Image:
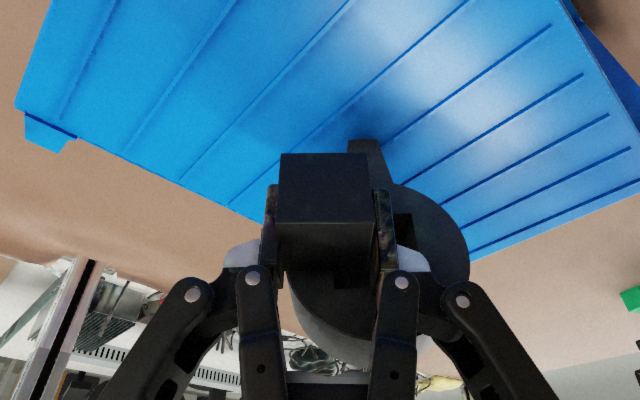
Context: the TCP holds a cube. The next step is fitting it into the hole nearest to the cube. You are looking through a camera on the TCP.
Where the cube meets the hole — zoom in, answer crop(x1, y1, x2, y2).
crop(210, 60, 540, 390)
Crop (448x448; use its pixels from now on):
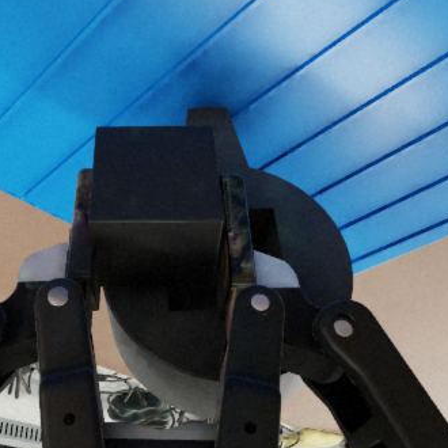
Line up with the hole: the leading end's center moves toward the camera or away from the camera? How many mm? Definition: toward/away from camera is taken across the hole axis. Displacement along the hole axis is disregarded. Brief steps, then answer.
Leading end at (155, 239), hole at (224, 256)
Gap along the axis ≈ 2.0 mm
Pushed straight in, it lands at (155, 242)
Its miss has a component of 10.0 px away from the camera
Scale that way ≈ 2.58 px/mm
Offset = 10.0 / 2.58 = 3.9 mm
Final answer: toward, 3.9 mm
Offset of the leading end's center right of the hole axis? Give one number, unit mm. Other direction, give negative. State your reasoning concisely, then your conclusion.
Leading end at (155, 239), hole at (224, 256)
Gap along the axis ≈ 2.0 mm
Pushed straight in, it lands at (155, 242)
Its miss has a component of 69.2 px left
Scale that way ≈ 3.04 px/mm
Offset = 69.2 / 3.04 = 22.8 mm
Final answer: -22.8
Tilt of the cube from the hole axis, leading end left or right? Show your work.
Leading end at (155, 239)
30 mm back along its center line: (155, 181)
If it were straight, that would be at (152, 181)
The difference has a component of 2.8 px right
At about 3.48 px/mm, that's 2.8 / 3.48 = 0.8 mm
Its tail end leans asin(0.8 / 30) = 2° that way, so its leading end points left
Final answer: left
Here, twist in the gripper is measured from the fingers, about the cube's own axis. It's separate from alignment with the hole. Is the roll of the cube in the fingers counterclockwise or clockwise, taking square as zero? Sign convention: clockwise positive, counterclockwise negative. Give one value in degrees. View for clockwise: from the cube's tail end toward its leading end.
-1
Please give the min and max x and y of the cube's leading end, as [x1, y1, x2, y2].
[99, 197, 212, 287]
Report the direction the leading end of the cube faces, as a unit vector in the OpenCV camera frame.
[0.01, 0.63, 0.78]
